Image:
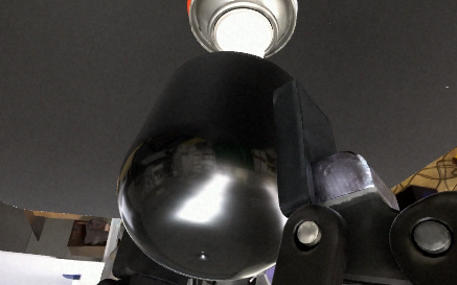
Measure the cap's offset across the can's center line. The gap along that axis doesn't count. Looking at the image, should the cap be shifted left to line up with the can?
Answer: No

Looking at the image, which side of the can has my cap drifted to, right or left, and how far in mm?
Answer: Left, 3 mm

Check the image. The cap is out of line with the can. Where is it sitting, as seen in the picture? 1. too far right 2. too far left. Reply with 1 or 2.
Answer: 2

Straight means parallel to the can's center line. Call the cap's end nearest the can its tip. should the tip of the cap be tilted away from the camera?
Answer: no

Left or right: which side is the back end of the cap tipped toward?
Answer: Left

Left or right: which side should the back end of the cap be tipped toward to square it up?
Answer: Right

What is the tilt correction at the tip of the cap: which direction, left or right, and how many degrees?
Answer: Left, 8°

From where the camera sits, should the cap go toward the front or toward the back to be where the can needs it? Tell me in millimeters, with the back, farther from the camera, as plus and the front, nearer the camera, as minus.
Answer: +5 mm
